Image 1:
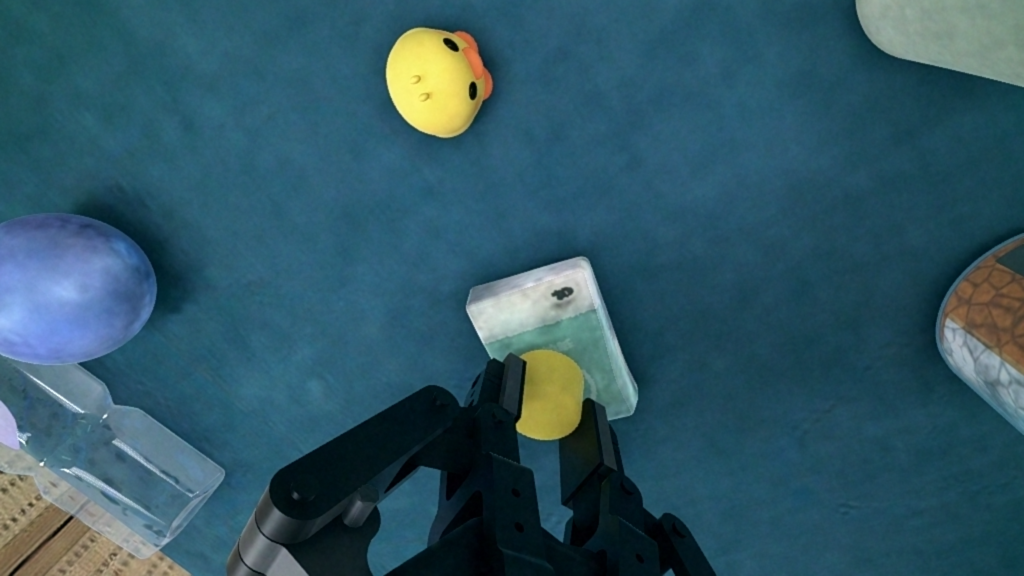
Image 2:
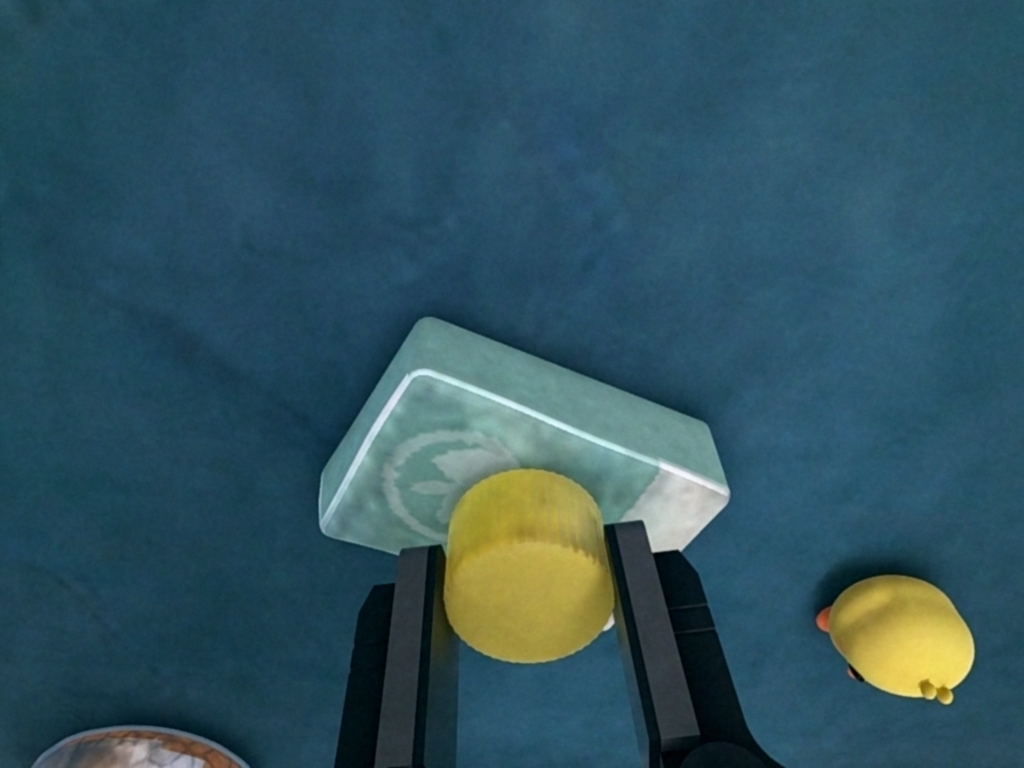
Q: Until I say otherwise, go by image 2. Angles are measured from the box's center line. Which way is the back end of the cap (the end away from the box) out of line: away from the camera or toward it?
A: Toward it
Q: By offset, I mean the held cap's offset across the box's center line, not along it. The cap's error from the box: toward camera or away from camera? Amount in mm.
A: Toward camera, 4.1 mm.
